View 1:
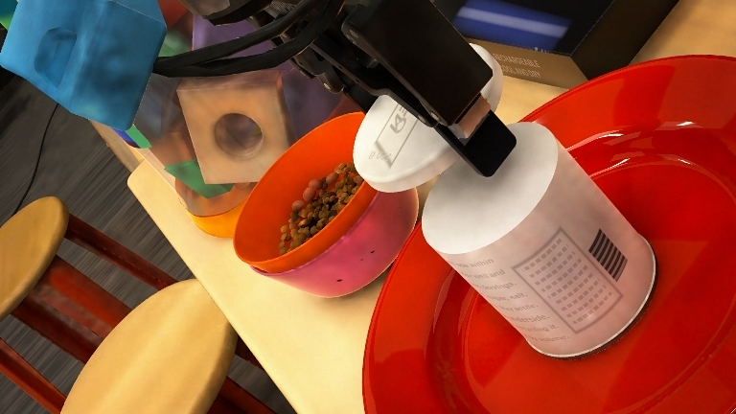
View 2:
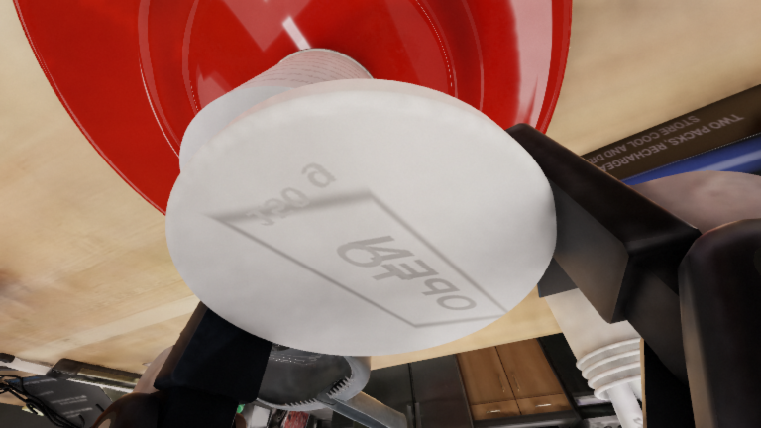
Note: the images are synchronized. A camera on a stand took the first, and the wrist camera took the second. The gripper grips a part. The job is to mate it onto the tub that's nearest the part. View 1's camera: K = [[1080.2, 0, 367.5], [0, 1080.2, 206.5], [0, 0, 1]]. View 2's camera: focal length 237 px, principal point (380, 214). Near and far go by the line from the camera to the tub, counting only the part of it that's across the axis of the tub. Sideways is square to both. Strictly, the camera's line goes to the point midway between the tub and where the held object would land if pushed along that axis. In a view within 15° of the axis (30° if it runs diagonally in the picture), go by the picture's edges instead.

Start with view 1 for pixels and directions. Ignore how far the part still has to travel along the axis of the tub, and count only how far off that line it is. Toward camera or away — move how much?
24.6 mm toward the camera.

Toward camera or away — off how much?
24.6 mm away from the camera.

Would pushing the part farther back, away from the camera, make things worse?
Yes
